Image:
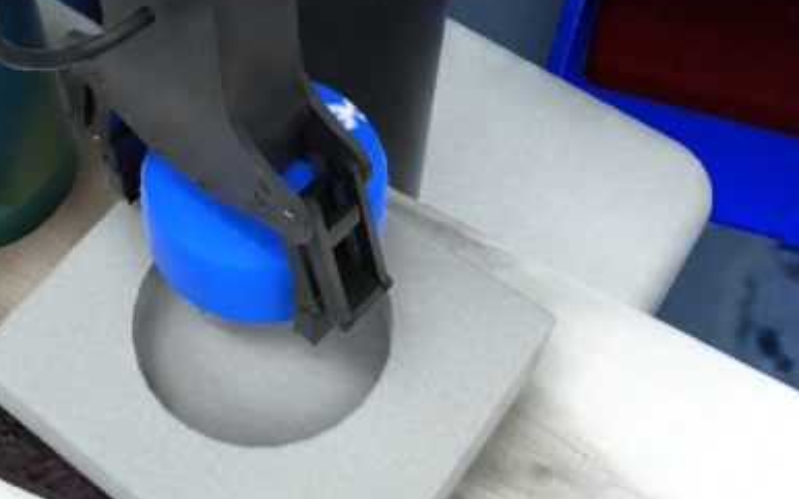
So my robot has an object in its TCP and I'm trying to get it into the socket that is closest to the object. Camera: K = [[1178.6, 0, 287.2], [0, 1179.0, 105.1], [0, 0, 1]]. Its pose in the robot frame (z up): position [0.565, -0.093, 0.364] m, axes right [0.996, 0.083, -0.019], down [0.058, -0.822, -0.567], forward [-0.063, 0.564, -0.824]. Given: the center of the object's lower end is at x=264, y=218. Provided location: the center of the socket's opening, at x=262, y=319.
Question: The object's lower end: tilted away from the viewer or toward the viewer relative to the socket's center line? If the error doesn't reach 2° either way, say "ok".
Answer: toward

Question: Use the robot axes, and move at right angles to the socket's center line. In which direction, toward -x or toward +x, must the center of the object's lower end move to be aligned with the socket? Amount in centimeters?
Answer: +x, 0.24 cm

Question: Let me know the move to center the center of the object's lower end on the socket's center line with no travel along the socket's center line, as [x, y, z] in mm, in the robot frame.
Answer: [2.4, -32.3, 0.0]

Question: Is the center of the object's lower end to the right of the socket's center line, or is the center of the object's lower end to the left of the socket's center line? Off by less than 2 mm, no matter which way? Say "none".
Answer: right

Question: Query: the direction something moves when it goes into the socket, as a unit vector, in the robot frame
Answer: [0.00, 0.00, -1.00]

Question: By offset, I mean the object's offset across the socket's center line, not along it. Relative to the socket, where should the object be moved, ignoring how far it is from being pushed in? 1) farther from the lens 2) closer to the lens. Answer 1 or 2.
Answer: 2

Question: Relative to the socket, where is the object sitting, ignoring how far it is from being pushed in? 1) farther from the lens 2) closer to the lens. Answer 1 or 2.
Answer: 1

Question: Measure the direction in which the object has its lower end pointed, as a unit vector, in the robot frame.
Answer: [0.01, -0.07, -1.00]

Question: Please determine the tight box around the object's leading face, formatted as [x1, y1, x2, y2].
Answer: [147, 125, 381, 323]

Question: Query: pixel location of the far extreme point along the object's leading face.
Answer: x=256, y=125

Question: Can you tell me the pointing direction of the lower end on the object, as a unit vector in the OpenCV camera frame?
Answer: [0.02, 0.63, 0.78]

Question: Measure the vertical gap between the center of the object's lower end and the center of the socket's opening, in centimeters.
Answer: 0.36 cm

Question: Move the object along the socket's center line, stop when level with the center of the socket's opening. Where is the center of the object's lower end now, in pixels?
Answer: x=264, y=223
